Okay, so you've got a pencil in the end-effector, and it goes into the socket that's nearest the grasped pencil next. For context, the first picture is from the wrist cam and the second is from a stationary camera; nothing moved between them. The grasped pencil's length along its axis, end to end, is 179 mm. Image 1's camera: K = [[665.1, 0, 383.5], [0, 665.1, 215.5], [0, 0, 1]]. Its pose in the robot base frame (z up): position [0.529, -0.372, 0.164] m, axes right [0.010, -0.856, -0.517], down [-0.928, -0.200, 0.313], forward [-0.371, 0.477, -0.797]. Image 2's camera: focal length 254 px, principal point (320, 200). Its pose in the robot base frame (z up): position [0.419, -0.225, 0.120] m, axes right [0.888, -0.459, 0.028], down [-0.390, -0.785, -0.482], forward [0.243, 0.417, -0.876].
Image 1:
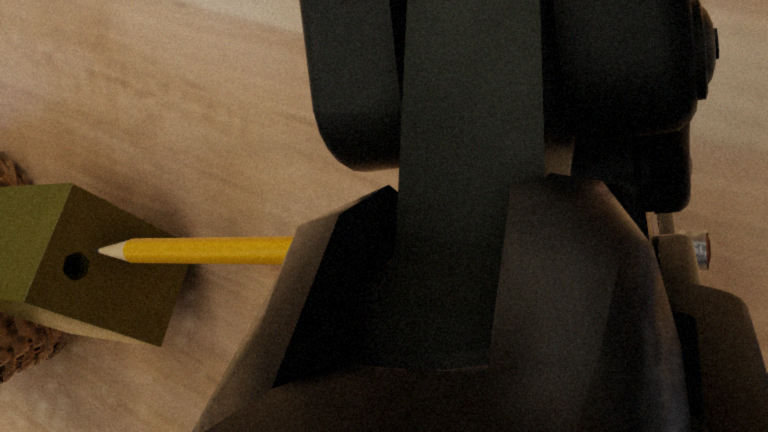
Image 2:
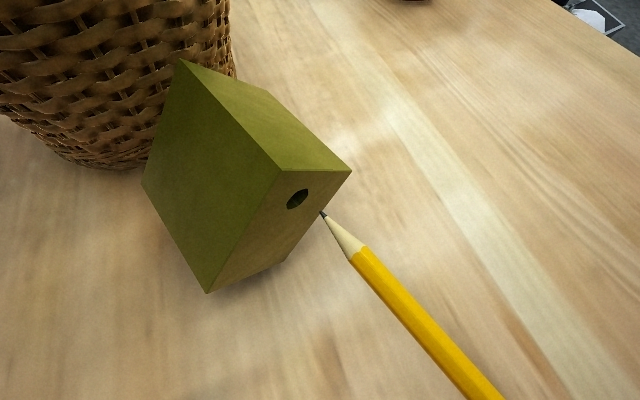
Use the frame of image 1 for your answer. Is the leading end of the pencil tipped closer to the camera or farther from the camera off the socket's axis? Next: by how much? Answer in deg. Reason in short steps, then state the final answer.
If it were straight, the pencil would be seen about 33° from end-on
It's seen about 37° from end-on
Its tail end leans 37 - 33 = 4° farther from the camera, so its leading end points closer to the camera
Answer: 4 degrees closer
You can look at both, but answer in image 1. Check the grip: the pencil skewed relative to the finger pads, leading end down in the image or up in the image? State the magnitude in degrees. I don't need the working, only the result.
1 degree up
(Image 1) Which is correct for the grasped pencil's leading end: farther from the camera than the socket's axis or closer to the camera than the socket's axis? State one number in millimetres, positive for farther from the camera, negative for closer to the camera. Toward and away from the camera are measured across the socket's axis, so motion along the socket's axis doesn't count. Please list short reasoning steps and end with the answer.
Image 1: leading end at (94, 250), socket at (76, 266)
Image 2: leading end at (319, 210), socket at (297, 199)
Let g be the gap along the axis, d the offset away from image 1's camera, and s the offset downward in image 1
s ≈ -5.3 mm
In image 1 it looks 4.7 mm out along the axis: 0.53 g + 0.85 d + 0.02 s = 4.7
In image 2 it looks 7.6 mm out along the axis: 0.91 g + 0.31 d - 0.27 s = 7.6
Solving: g = 6.2 mm, d = 1.8 mm
Answer: 1.8
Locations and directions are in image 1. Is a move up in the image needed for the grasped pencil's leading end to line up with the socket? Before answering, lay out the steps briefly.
Leading end at (94, 250), socket at (76, 266)
Gap along the axis ≈ 6.2 mm
Pushed straight in, it lands at (82, 250)
Its miss has a component of 16.3 px up in the image
Scale that way ≈ 3.08 px/mm
Offset = 16.3 / 3.08 = 5.3 mm
Answer: No
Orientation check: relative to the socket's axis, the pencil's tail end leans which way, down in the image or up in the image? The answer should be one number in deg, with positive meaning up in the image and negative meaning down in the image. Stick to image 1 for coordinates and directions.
1
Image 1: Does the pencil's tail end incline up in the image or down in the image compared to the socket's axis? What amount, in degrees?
1 degree up
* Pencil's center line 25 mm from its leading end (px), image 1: (148, 250)
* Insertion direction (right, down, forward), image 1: [-0.84, 0.01, 0.55]
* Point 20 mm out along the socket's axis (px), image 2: (339, 245)
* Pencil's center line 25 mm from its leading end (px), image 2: (372, 270)
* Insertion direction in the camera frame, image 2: [-0.64, -0.68, 0.35]
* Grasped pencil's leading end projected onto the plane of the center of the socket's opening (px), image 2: (307, 197)
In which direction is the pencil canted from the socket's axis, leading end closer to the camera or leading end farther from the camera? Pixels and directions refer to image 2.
Closer
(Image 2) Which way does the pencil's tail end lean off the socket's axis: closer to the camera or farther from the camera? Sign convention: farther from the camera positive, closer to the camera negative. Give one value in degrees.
4
